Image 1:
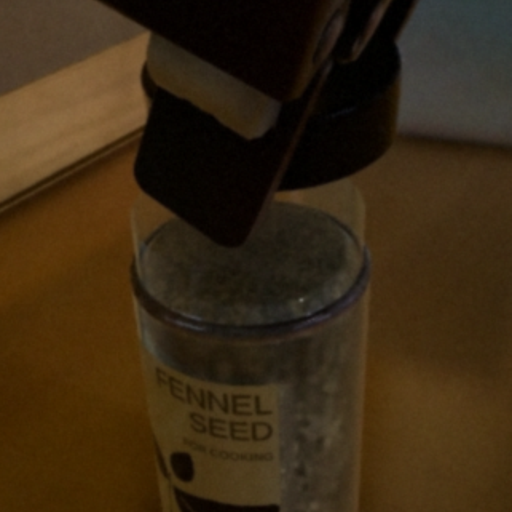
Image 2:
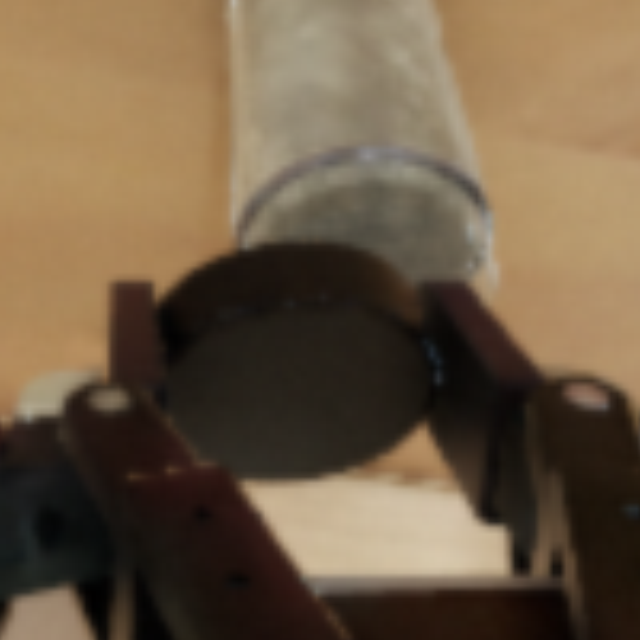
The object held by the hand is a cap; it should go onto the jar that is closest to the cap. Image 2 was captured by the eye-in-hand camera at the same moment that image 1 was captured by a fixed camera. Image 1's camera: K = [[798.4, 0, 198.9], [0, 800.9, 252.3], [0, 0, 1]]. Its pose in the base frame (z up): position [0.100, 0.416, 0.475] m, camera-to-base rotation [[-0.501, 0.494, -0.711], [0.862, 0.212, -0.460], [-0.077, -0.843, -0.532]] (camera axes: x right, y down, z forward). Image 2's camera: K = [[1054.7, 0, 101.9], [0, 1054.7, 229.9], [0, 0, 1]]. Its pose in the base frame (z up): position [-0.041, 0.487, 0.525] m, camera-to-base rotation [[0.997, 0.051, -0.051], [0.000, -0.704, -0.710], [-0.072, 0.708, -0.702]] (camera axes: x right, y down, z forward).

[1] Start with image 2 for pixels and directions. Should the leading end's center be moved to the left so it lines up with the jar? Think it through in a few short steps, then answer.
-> Leading end at (281, 340), jar at (368, 296)
Gap along the axis ≈ 8.8 mm
Pushed straight on, it lands at (278, 298)
Its miss has a component of 89.3 px to the left
Scale that way ≈ 6.22 px/mm
Offset = 89.3 / 6.22 = 14.4 mm
Answer: No
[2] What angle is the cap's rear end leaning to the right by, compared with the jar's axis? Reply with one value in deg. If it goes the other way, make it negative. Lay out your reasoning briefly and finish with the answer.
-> Leading end at (281, 340)
10 mm back along its center line: (290, 390)
If it were straight, that would be at (284, 391)
The difference has a component of 6.7 px to the right
At about 6.65 px/mm, that's 6.7 / 6.65 = 1.0 mm
Its rear end leans asin(1.0 / 10) = 6° that way, so its leading end points to the left
Answer: 6
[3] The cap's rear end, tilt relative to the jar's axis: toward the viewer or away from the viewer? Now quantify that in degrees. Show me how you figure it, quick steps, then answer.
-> If it were straight, the cap would be seen about 51° from end-on
It's seen about 50° from end-on
Its rear end leans 51 - 50 = 1° toward the viewer, so its leading end points away from the viewer
Answer: Toward, 1°
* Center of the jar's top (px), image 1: (246, 204)
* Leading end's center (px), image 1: (271, 123)
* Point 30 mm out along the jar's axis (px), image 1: (237, 31)
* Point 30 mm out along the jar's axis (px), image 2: (390, 453)
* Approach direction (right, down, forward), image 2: [0.07, -0.71, 0.70]
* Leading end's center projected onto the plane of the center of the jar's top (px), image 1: (272, 167)
